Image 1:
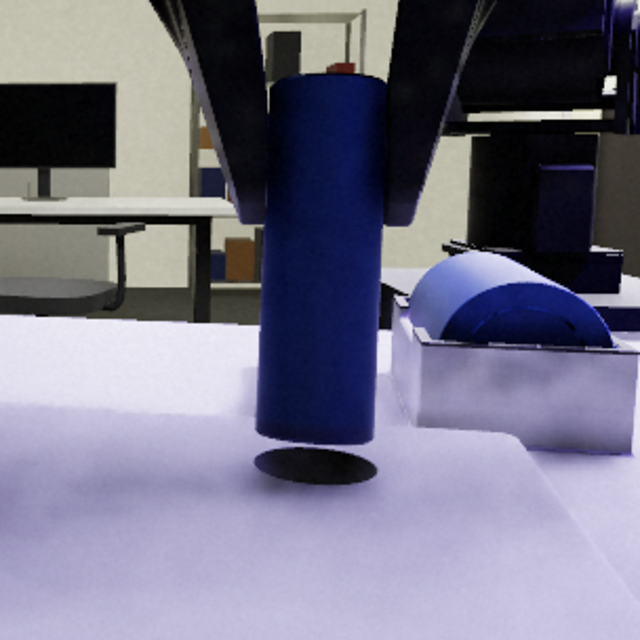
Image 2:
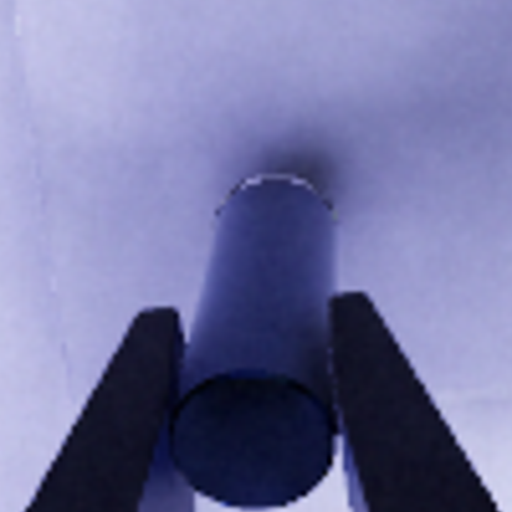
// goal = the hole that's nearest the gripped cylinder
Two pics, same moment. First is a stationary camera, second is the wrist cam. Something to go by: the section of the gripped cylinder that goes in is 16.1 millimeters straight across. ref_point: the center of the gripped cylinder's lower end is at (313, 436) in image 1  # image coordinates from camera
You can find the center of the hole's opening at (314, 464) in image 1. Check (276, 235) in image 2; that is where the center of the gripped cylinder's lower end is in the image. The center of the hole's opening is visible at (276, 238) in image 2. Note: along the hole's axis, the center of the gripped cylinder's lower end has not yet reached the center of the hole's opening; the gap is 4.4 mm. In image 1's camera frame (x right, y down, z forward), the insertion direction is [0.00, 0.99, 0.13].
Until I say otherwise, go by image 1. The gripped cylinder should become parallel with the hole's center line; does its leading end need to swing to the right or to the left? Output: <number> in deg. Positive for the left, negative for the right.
-0.3
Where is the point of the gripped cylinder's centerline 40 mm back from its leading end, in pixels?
(324, 151)
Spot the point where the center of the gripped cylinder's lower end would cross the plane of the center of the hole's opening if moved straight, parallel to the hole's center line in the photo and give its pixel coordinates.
(312, 467)
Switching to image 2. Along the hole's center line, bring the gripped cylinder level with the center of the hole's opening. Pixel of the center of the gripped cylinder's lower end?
(277, 226)
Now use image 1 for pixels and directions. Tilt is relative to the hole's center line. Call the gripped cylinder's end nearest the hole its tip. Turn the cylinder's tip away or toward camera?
away
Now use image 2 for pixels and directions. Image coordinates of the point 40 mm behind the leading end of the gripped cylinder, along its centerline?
(258, 394)
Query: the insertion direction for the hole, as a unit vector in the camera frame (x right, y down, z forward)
[0.06, -0.21, 0.98]
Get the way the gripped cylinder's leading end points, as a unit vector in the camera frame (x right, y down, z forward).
[0.06, -0.35, 0.94]
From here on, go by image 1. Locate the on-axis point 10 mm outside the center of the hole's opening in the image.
(317, 395)
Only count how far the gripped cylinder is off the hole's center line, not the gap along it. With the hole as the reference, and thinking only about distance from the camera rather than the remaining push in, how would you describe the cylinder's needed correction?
Further from the camera
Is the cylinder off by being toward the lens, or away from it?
Toward the lens, 1.5 mm.
